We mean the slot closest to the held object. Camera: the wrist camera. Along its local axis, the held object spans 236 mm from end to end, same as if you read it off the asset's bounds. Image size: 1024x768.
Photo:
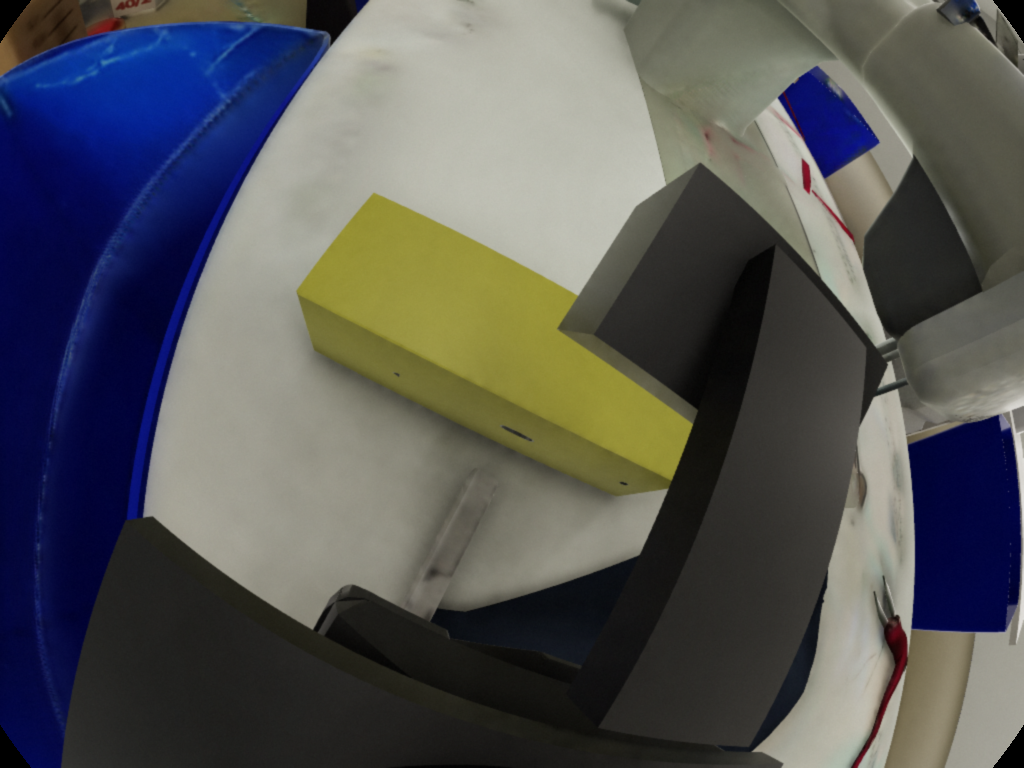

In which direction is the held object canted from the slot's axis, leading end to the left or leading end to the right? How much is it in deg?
Right, 4°
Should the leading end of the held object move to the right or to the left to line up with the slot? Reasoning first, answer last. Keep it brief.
Leading end at (486, 474), slot at (516, 433)
Gap along the axis ≈ 18.2 mm
Pushed straight in, it lands at (504, 430)
Its miss has a component of 12.2 px to the left
Scale that way ≈ 2.66 px/mm
Offset = 12.2 / 2.66 = 4.6 mm
=> Right
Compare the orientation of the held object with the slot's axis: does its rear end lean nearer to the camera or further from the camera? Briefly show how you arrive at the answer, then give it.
If it were straight, the held object would be seen about 79° from end-on
It's seen about 74° from end-on
Its rear end leans 79 - 74 = 5° nearer to the camera, so its leading end points further from the camera
=> Nearer
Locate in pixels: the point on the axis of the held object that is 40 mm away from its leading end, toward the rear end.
(436, 572)
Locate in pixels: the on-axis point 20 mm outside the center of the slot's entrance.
(497, 482)
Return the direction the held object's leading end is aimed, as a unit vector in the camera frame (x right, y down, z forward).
[0.41, -0.78, 0.48]
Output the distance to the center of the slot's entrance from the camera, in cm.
15.8 cm
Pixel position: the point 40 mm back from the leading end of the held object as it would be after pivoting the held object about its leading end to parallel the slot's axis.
(444, 575)
